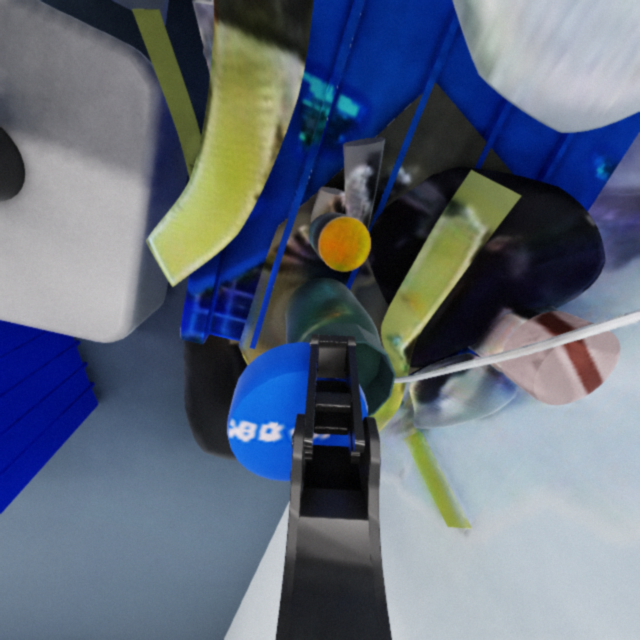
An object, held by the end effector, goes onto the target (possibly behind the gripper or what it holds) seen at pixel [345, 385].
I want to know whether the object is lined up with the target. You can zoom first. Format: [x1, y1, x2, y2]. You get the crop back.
[100, 180, 480, 560]
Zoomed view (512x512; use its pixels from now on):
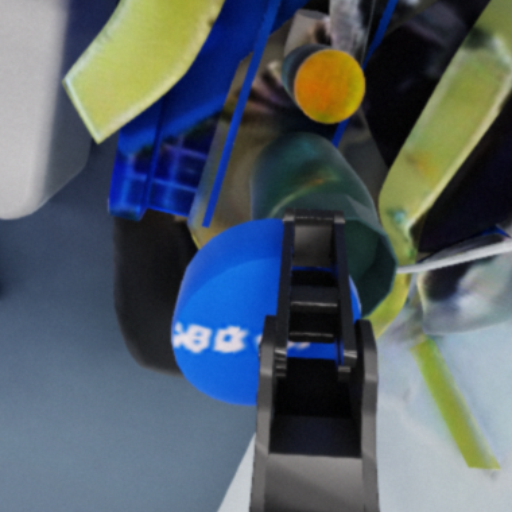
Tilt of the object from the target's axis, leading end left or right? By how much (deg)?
3° left
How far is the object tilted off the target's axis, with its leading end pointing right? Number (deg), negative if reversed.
-3
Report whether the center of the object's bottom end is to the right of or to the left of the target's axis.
Left
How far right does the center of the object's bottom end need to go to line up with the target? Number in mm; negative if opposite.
+31
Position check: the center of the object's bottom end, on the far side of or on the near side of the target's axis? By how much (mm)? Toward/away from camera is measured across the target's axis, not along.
7 mm to the near side
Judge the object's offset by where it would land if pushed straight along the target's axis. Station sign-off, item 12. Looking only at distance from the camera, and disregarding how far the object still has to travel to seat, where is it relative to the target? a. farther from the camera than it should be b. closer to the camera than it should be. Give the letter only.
b
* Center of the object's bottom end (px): (266, 292)
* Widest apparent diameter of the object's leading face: 166 px
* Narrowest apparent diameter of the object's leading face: 134 px
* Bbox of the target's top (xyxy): [261, 216, 396, 330]
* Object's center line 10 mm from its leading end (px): (268, 307)
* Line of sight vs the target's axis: 39°
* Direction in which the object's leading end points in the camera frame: [-0.18, -0.37, 0.91]
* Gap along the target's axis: 9 mm
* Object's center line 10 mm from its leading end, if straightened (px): (267, 308)
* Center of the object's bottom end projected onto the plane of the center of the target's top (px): (265, 280)
